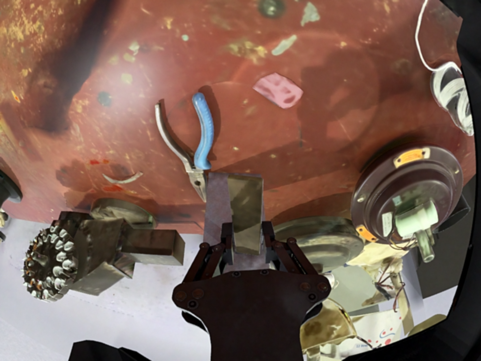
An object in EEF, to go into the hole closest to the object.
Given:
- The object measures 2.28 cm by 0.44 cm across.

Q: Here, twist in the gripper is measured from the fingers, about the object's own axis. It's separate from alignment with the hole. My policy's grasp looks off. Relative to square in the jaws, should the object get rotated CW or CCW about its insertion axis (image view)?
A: CCW
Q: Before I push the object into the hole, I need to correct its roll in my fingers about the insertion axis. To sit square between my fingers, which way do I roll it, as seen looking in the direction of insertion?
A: Counterclockwise
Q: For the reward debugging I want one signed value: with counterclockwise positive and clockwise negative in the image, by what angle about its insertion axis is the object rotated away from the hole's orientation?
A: -14.0°
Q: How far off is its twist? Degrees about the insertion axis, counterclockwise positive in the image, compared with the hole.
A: -14.0
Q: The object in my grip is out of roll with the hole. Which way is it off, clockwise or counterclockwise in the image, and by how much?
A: Clockwise, by 14.0°.
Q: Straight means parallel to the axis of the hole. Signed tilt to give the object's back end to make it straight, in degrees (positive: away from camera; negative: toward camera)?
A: -7.6°
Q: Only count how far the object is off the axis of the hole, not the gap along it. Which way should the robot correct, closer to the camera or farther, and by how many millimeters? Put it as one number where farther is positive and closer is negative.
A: +4.0 mm
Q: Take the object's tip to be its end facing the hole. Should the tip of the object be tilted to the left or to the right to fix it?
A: The tip should be tilted to the left.
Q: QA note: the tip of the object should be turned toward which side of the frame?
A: Left
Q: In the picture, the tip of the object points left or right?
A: right
